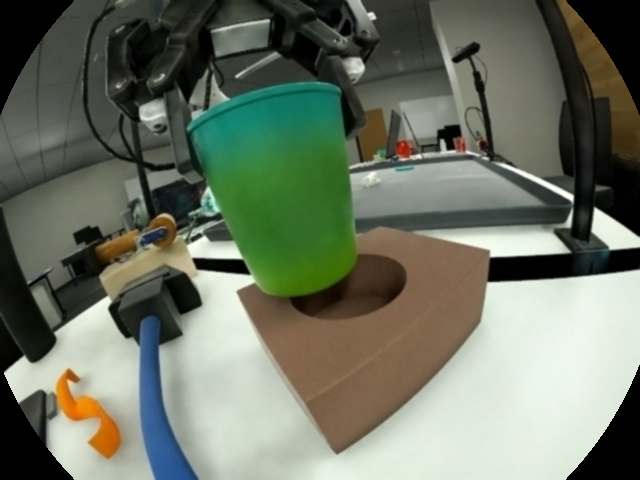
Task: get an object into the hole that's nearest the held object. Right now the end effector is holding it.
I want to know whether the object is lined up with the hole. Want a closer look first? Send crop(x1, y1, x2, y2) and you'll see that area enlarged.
crop(130, 20, 490, 380)
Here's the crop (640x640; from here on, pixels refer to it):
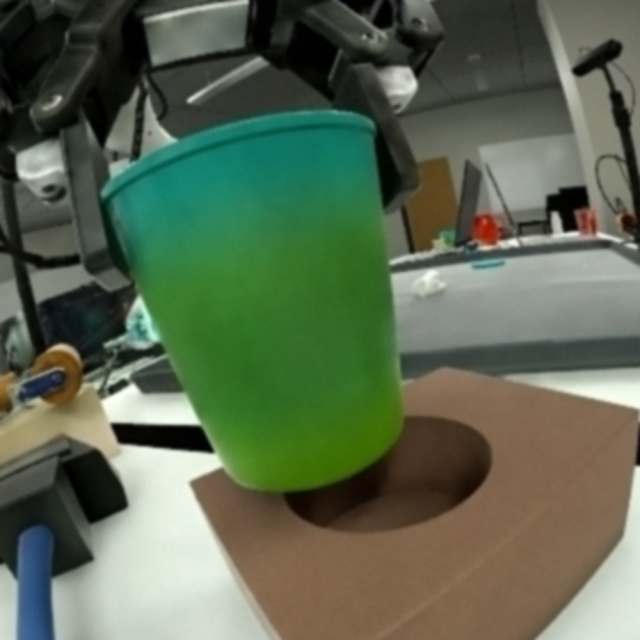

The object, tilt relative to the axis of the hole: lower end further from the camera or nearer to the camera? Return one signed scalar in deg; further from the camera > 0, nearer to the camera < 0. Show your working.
If it were straight, the object would be seen about 66° from end-on
It's seen about 62° from end-on
Its top leans 66 - 62 = 4° nearer to the camera, so its lower end points further from the camera
Answer: 4

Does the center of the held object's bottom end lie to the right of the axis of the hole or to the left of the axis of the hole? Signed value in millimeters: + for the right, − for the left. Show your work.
Lower end at [312, 438], hole at [385, 463]
Gap along the axis ≈ 9.2 mm
Pushed straight in, it lands at [320, 465]
Its miss has a component of 63.9 px to the left
Scale that way ≈ 3.56 px/mm
Offset = 63.9 / 3.56 = 17.9 mm
Answer: -17.9

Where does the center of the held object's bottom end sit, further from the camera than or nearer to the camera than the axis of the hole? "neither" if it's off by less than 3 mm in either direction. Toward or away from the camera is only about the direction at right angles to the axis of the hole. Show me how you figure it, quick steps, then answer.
Lower end at [312, 438], hole at [385, 463]
Gap along the axis ≈ 9.2 mm
Pushed straight in, it lands at [320, 465]
Its miss has a component of 13.0 px further from the camera
Scale that way ≈ 1.73 px/mm
Offset = 13.0 / 1.73 = 7.5 mm
Answer: further
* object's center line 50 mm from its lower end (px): [263, 261]
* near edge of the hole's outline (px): [410, 526]
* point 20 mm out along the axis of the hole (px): [371, 396]
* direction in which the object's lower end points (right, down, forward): [0.22, 0.89, 0.39]
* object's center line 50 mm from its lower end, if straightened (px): [265, 260]
